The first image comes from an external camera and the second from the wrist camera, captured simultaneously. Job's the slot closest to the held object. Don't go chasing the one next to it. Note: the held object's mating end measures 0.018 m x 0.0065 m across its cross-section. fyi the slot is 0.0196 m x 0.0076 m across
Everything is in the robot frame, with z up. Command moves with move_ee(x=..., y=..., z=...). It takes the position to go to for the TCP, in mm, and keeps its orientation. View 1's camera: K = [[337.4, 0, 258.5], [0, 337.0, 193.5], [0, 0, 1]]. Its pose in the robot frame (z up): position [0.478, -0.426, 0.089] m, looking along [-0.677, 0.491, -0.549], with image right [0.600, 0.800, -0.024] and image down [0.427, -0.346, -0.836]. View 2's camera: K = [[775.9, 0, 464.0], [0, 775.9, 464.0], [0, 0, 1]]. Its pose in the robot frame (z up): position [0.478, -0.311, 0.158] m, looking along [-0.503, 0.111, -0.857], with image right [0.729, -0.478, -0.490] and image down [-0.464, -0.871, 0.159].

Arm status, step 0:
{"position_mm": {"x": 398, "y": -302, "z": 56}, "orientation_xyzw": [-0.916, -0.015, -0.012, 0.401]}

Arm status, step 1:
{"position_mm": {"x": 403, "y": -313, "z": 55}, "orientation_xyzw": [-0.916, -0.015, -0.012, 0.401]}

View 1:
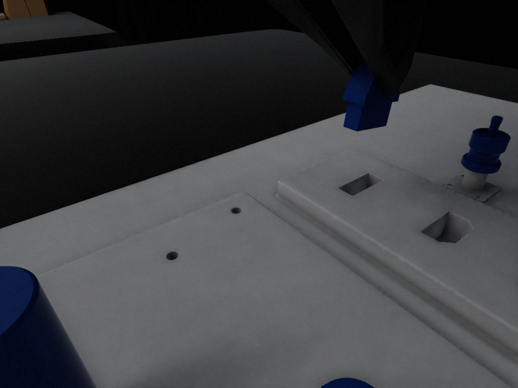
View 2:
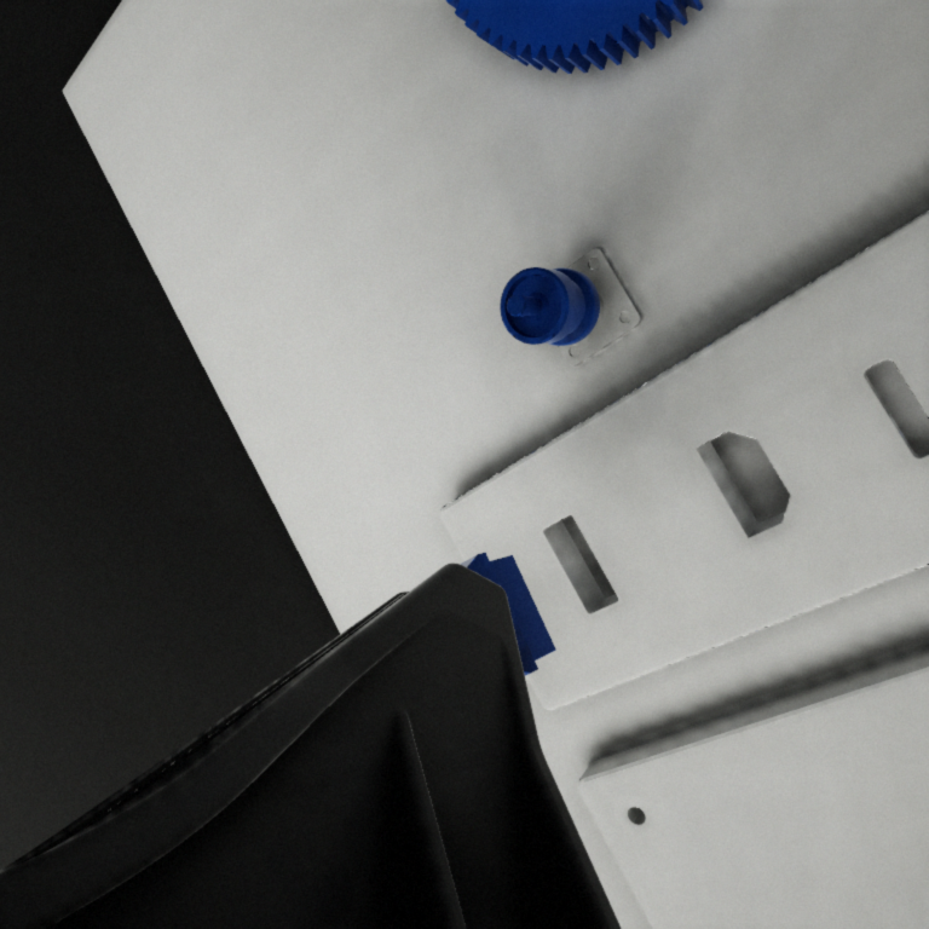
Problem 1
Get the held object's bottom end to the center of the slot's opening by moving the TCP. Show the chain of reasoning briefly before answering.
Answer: Now at {"x": 403, "y": -313, "z": 55}
Move by {"x": 2, "y": 0, "z": -25}
x: 403 + 2 = 405
y: -313 + 0 = -313
z: 55 - 25 = 30
=> move_ee(x=405, y=-313, z=30)
